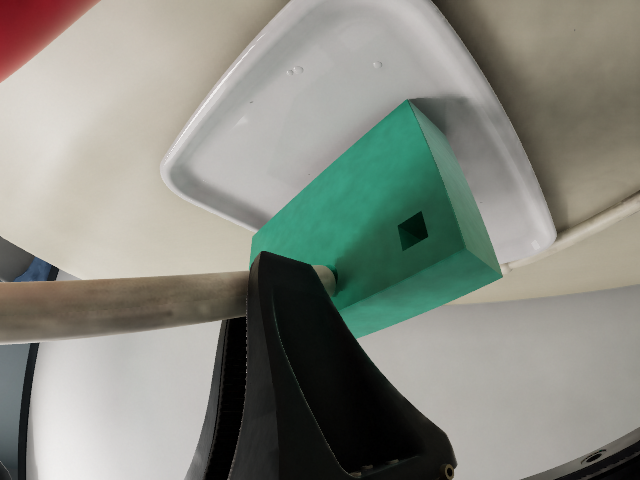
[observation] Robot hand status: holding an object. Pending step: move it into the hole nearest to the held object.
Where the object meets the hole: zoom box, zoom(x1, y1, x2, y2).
zoom(230, 180, 390, 340)
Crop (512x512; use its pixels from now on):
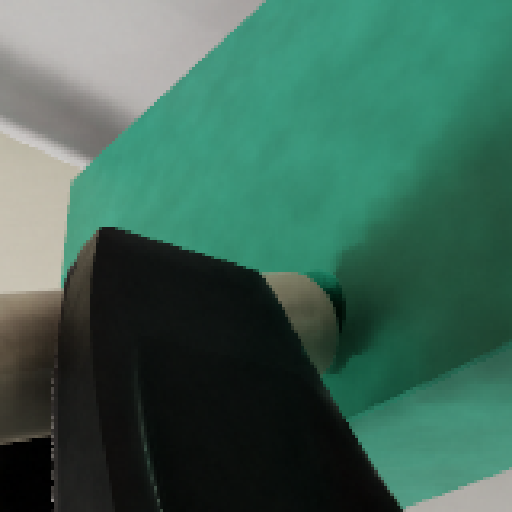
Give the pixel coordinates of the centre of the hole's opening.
(305, 325)
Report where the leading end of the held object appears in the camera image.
(303, 328)
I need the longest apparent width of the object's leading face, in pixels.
110
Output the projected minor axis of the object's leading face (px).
80
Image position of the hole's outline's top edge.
(325, 270)
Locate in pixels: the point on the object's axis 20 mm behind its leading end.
(183, 345)
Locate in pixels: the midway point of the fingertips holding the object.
(137, 352)
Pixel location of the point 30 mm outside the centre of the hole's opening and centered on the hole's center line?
(106, 253)
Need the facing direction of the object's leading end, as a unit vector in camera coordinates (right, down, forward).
[0.68, 0.00, 0.73]
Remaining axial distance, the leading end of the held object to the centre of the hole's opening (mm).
2.5 mm
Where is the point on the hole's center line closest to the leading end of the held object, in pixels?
(290, 320)
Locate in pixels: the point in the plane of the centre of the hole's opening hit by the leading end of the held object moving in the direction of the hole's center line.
(318, 333)
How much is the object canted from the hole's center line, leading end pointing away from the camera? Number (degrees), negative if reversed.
+15
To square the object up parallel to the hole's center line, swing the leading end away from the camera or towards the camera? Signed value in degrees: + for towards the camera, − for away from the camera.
+15
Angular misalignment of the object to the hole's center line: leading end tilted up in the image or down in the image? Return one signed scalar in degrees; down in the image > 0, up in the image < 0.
-18
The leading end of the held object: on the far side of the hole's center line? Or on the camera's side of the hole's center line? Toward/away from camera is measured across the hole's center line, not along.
camera's side
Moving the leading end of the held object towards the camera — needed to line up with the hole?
no
